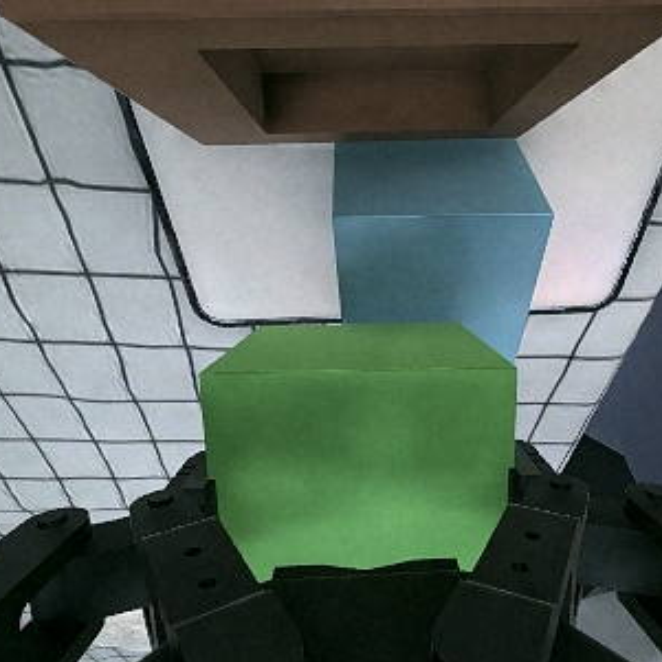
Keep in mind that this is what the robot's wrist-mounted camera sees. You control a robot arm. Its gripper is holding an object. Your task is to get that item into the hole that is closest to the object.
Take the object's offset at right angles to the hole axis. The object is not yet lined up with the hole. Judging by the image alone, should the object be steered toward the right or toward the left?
Toward the right
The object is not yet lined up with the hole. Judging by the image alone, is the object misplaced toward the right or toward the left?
Toward the left
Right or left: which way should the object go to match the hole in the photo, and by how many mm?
Right, 9.2 mm
